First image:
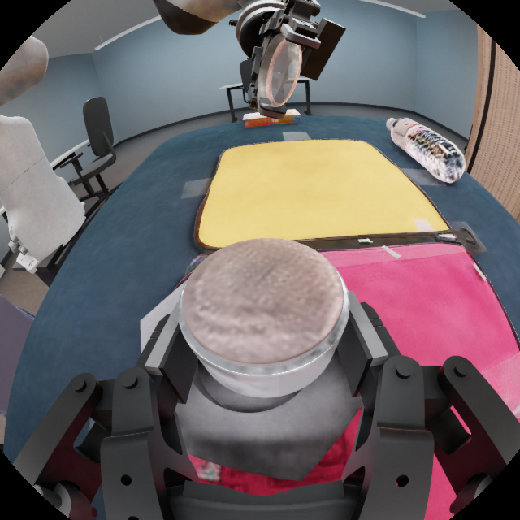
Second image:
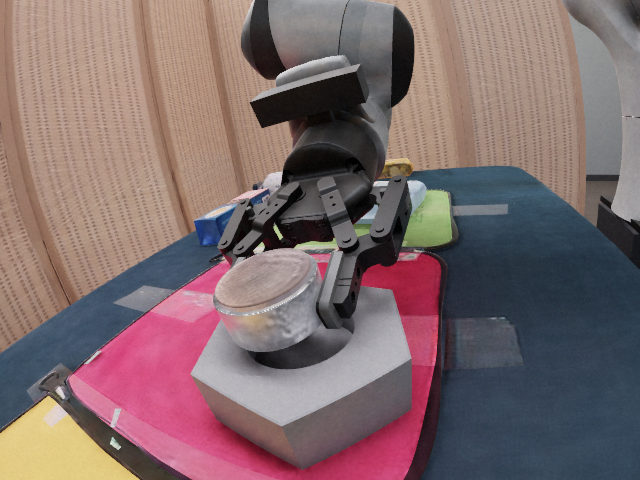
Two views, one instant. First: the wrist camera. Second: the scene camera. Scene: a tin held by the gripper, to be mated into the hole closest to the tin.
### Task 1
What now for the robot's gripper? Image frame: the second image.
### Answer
Swing the tin's top 6 degrees right and 4 degrees away from the camera, pivoting on its bottom. Shift the tin 8.6 mm right and 3.7 mm towards the camera. Then guide it straight in.
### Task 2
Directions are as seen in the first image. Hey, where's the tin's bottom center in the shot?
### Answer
(266, 330)
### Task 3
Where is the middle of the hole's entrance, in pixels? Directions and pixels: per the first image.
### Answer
(249, 345)
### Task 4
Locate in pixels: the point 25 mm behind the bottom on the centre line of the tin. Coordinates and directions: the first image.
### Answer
(261, 291)
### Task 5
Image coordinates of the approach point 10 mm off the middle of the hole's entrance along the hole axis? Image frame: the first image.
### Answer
(245, 336)
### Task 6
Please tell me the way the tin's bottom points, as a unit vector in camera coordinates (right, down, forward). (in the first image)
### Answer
[0.07, 0.75, 0.65]
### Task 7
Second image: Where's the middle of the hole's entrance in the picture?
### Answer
(299, 331)
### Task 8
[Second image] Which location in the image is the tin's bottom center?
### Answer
(278, 314)
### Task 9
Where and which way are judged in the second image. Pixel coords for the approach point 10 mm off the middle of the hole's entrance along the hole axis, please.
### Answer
(295, 316)
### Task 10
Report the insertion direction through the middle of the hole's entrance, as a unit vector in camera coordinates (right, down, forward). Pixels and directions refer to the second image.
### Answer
[0.18, 0.93, 0.33]
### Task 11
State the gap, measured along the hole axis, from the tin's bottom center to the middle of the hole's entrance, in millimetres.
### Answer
11.7 mm
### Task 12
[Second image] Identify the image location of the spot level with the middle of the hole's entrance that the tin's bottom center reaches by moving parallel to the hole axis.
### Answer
(283, 331)
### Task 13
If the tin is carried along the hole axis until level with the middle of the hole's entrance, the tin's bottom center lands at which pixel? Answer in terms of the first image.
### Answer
(268, 340)
